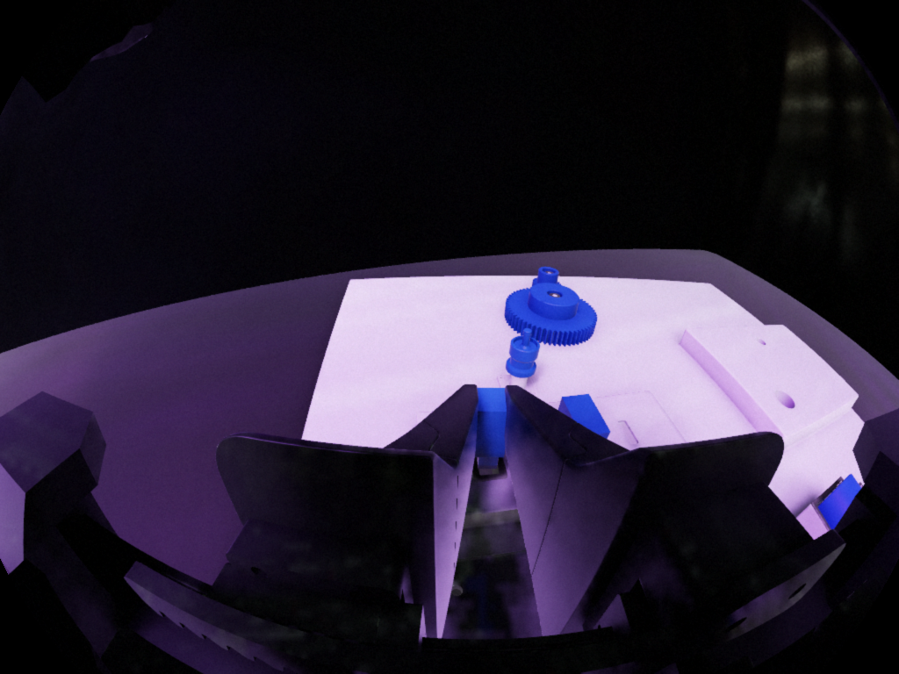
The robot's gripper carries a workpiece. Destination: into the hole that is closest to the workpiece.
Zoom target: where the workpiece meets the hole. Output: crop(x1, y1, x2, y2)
crop(400, 340, 560, 500)
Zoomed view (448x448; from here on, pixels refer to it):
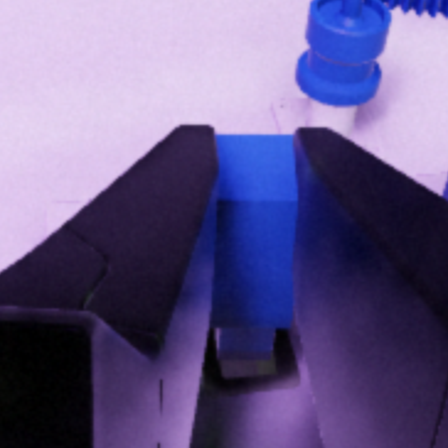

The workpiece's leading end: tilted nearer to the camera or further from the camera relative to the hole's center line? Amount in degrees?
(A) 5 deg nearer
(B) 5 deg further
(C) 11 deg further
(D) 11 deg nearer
B

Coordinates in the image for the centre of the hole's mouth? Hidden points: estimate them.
[238, 318]

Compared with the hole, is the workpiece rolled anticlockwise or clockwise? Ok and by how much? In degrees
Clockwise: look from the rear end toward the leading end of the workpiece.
Clockwise, 8 deg

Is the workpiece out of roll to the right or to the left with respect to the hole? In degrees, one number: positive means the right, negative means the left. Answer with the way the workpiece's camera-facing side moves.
-8

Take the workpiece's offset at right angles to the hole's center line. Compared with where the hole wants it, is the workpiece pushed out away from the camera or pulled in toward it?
Pulled in

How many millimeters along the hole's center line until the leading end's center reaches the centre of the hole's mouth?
6.3 mm

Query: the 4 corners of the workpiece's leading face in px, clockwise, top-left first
[214, 244], [263, 244], [270, 360], [216, 360]

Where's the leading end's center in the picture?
[240, 300]

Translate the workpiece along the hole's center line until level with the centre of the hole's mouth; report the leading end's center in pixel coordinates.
[236, 329]

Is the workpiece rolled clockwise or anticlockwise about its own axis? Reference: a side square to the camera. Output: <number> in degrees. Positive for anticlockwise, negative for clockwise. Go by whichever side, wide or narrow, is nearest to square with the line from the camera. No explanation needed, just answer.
+8

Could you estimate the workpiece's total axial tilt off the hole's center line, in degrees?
5 deg
